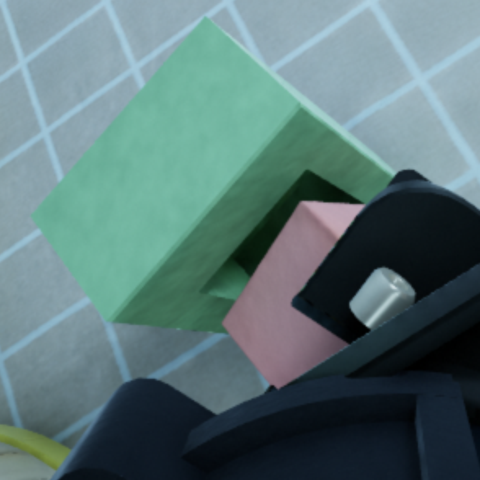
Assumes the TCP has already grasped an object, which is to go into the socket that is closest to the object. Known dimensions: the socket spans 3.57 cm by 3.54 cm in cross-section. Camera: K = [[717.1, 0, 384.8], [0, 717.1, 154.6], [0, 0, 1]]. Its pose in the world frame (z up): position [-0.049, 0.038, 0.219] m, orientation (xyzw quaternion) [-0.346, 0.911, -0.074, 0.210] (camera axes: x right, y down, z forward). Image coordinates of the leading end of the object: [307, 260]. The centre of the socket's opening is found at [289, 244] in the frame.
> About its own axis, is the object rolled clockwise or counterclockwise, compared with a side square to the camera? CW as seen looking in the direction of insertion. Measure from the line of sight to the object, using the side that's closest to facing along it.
Counterclockwise
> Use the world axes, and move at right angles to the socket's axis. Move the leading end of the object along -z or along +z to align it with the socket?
-z
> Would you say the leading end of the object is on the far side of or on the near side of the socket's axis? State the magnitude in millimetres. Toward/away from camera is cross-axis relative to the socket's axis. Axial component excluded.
Near side, 1.7 mm
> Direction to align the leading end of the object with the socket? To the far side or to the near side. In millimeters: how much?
Far side, 1.7 mm
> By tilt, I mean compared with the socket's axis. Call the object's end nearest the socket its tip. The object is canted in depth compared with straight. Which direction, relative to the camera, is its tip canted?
Away from the camera
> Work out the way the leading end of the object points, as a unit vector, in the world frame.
[1.00, 0.01, -0.03]
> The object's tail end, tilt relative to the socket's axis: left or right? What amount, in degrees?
0 degrees
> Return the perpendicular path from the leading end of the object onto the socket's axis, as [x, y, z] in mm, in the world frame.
[0.0, 0.8, -1.6]
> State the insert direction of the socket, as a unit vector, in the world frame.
[1.00, 0.00, 0.00]
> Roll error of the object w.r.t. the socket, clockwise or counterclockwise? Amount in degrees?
Counterclockwise, 15 degrees
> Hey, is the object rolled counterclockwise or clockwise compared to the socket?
Counterclockwise
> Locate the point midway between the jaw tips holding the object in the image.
[368, 309]
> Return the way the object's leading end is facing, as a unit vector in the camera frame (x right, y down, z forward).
[-0.67, -0.59, 0.46]
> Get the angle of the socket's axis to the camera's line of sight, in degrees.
64 degrees
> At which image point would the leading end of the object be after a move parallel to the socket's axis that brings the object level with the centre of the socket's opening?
[289, 240]
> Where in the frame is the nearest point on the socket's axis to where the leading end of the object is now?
[307, 263]
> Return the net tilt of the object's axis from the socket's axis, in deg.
2 degrees
